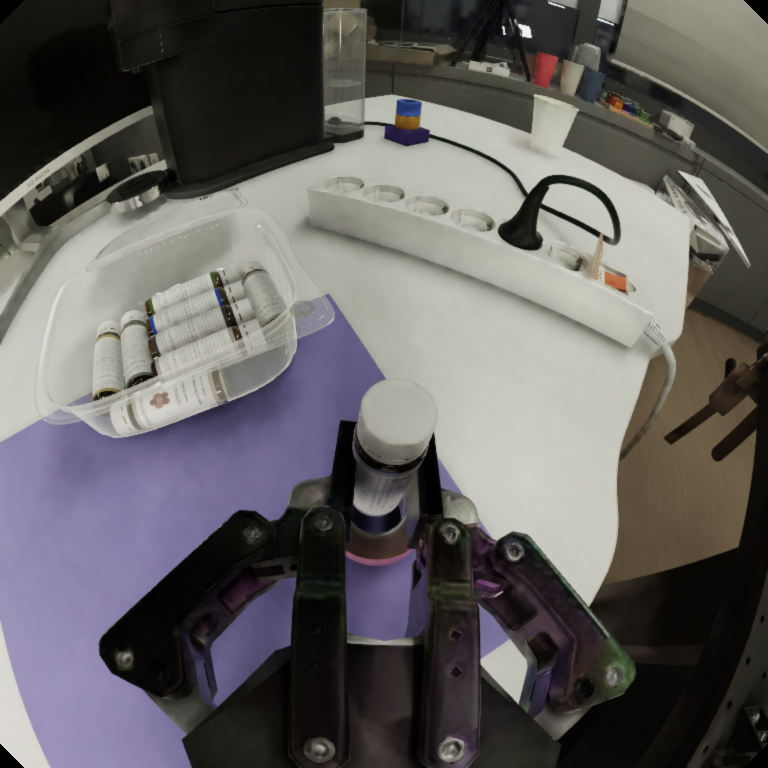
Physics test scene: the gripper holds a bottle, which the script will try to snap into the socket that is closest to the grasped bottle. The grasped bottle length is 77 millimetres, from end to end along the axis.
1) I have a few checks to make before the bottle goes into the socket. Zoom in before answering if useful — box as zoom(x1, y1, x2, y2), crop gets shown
zoom(300, 390, 460, 550)
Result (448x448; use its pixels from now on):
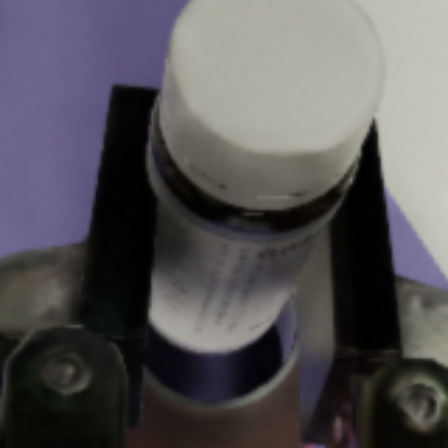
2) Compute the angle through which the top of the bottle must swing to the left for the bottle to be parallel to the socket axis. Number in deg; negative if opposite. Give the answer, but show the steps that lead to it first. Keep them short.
Bottom at (209, 289)
50 mm back along its center line: (246, 167)
If it were straight, that would be at (219, 165)
The difference has a component of 26.5 px to the right
At about 8.49 px/mm, that's 26.5 / 8.49 = 3.1 mm
Its top leans asin(3.1 / 50) = 4° that way, so its bottom points to the left
Answer: 4
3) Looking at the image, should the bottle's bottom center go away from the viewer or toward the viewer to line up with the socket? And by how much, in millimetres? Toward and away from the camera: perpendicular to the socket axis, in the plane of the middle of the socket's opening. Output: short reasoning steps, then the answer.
Bottom at (209, 289), socket at (215, 321)
Gap along the axis ≈ 2.4 mm
Pushed straight in, it lands at (208, 293)
Its miss has a component of 27.6 px away from the viewer
Scale that way ≈ 5.79 px/mm
Offset = 27.6 / 5.79 = 4.8 mm
Answer: 4.8 mm toward
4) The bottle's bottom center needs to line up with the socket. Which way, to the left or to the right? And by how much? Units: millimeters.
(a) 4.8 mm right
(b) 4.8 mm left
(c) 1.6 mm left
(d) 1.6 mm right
d
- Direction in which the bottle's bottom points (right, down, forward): [-0.11, 0.56, 0.82]
